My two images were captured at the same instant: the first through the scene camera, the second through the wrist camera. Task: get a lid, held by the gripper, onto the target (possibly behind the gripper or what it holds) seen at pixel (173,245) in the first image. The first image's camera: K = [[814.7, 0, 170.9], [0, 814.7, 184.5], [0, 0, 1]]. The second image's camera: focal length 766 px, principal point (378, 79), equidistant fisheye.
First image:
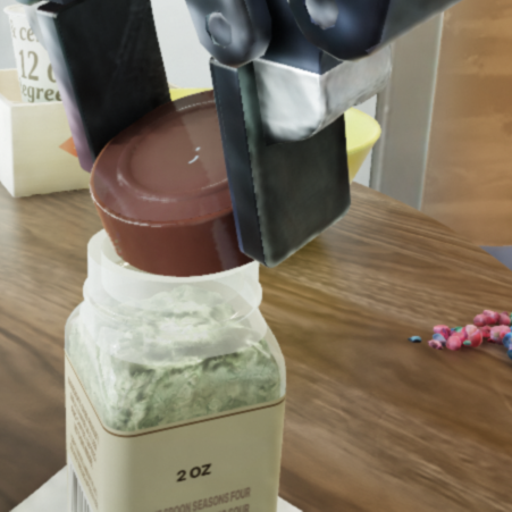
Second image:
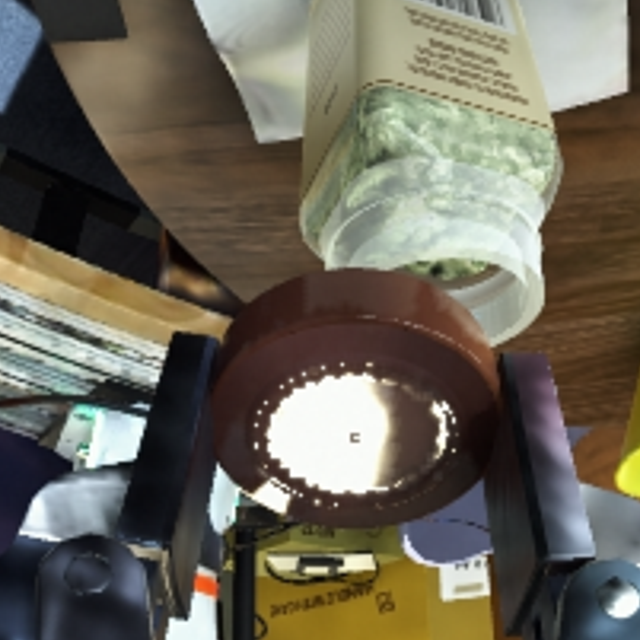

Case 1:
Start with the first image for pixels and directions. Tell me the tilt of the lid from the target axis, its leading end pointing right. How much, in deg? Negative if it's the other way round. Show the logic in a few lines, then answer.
Leading end at (214, 198)
10 mm back along its center line: (201, 157)
If it were straight, that would be at (216, 149)
The difference has a component of 15.2 px left
At about 5.2 px/mm, that's 15.2 / 5.2 = 2.9 mm
Its rear end leans asin(2.9 / 10) = 17° that way, so its leading end points right
Answer: 17

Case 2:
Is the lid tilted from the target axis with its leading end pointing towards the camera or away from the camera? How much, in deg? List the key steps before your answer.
If it were straight, the lid would be seen about 71° from end-on
It's seen about 54° from end-on
Its rear end leans 71 - 54 = 17° towards the camera, so its leading end points away from the camera
Answer: Away, 17°

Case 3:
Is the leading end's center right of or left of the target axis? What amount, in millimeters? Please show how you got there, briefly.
Leading end at (214, 198), target at (173, 245)
Gap along the axis ≈ 15.7 mm
Pushed straight on, it lands at (211, 270)
Its miss has a component of 38.9 px right
Scale that way ≈ 4.73 px/mm
Offset = 38.9 / 4.73 = 8.2 mm
Answer: Right, 8.2 mm

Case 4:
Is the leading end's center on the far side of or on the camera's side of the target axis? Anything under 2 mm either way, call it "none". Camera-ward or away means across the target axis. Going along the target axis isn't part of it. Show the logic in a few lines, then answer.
The first image: leading end at (214, 198), target at (173, 245)
The second image: leading end at (355, 385), target at (438, 310)
Let g be the gap along the axis, d the offset away from the first image's camera, and s the offset to the right in the first image
s ≈ 8.2 mm
In the first image it looks 9.6 mm out along the axis: 0.92 g + 0.38 d - 0.01 s = 9.6
In the second image it looks -14.3 mm across the axis (right is positive): 0.61 d - 0.79 s = -14.3
Solving: g = 15.8 mm, d = -12.8 mm
Answer: Camera's side
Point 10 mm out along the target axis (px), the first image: (174, 202)
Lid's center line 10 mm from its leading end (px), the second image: (356, 427)
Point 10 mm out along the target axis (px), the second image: (443, 360)
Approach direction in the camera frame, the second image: [-0.04, -0.66, 0.75]
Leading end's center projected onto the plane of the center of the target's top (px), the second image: (353, 302)

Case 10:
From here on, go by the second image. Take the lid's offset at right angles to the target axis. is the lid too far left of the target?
yes

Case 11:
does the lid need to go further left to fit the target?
no
